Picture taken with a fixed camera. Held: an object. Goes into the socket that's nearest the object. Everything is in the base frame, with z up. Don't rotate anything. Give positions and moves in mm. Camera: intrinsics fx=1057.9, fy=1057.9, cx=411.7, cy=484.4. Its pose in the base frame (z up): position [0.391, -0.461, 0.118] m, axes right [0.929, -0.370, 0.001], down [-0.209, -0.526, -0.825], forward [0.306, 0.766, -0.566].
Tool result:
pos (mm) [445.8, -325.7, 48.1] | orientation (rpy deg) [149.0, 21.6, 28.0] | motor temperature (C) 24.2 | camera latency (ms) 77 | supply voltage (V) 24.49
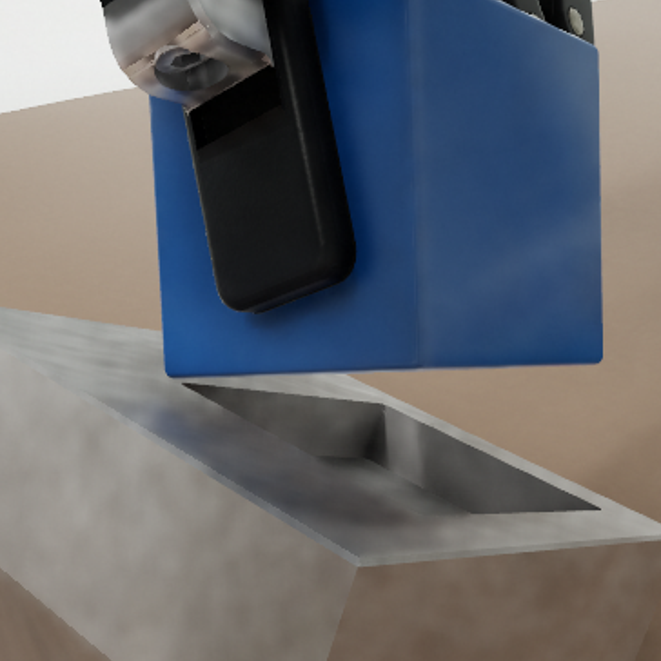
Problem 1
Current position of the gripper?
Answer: [445.8, -325.7, 48.1]
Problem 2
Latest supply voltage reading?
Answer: 24.49 V
